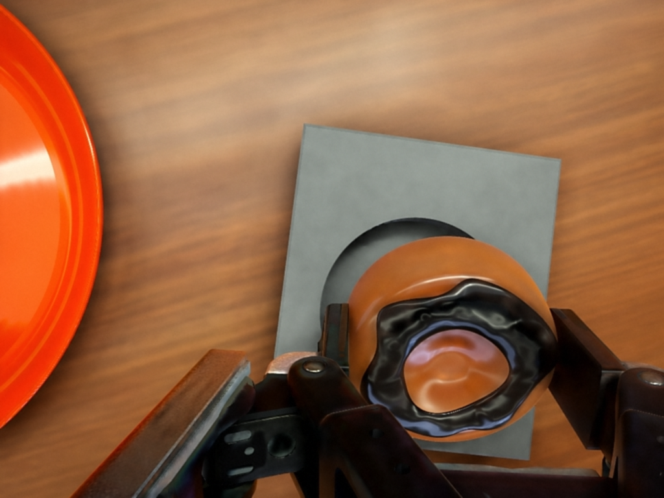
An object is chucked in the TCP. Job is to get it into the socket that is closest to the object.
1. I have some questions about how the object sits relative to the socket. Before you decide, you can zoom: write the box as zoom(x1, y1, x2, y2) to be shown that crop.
zoom(230, 118, 610, 498)
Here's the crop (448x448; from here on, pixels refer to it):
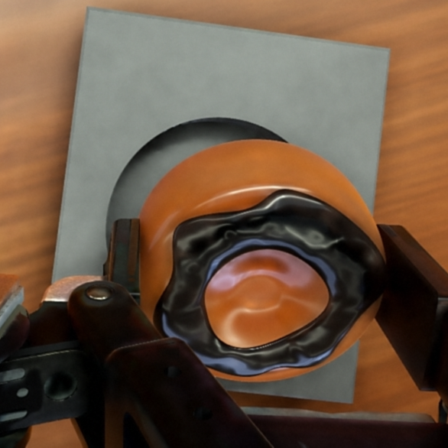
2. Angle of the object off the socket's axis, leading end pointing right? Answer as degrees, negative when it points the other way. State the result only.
6
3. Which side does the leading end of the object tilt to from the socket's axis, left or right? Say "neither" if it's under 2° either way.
Right
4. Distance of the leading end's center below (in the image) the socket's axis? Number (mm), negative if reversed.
0.4
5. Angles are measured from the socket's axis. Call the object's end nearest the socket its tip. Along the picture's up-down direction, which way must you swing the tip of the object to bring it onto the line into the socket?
Downward
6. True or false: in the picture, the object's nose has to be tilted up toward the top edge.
False
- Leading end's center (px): [247, 236]
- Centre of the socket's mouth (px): [219, 230]
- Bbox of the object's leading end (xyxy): [137, 137, 360, 323]
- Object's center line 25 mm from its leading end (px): [261, 297]
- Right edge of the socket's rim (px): [330, 230]
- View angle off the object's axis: 34°
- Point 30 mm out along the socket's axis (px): [246, 240]
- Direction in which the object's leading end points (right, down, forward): [0.04, -0.44, 0.90]
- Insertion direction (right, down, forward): [-0.07, 0.04, 1.00]
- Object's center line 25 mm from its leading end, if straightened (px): [276, 246]
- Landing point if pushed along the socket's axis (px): [233, 232]
